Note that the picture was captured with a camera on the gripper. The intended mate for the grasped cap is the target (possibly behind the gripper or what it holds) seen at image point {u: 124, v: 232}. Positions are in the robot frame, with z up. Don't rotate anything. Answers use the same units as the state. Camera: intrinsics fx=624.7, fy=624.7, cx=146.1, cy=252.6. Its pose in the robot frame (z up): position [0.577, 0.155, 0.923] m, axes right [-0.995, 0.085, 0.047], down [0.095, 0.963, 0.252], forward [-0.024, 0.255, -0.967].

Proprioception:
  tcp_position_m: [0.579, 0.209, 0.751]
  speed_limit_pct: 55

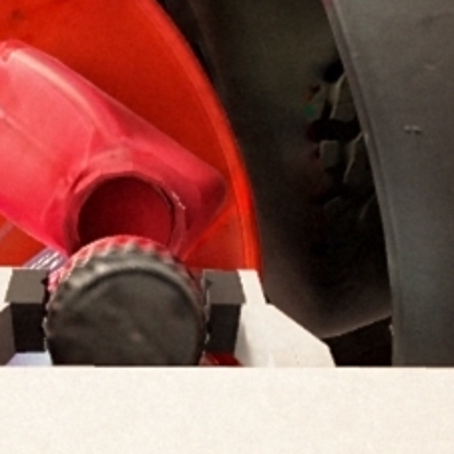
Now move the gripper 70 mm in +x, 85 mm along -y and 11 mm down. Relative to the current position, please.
[0.070, -0.085, -0.011]
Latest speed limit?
55%
